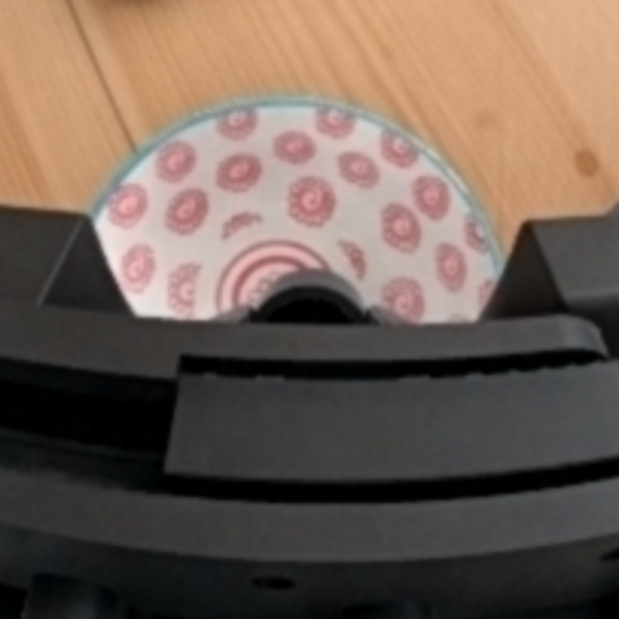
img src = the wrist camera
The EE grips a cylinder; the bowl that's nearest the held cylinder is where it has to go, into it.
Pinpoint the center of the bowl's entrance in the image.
(283, 317)

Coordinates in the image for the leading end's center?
(310, 320)

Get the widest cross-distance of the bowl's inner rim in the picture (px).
421 px

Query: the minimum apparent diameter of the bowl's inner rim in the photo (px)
402 px

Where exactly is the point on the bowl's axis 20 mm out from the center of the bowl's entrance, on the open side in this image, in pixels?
(279, 327)

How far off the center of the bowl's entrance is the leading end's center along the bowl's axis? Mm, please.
Unclear when looking along the axis: probably 0 to 8 mm. A look from the side would settle it.

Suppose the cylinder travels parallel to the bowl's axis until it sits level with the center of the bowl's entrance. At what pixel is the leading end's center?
(311, 319)

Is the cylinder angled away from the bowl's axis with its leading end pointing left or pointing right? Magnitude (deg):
Hard to tell from this view: probably between 17.0° left and 29.0° right. A closer look or another angle would help.

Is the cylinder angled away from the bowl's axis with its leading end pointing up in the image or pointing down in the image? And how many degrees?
Can't tell exactly from this view: somewhere between 42.0° up and 6.0° down. A closer look or another angle would help.
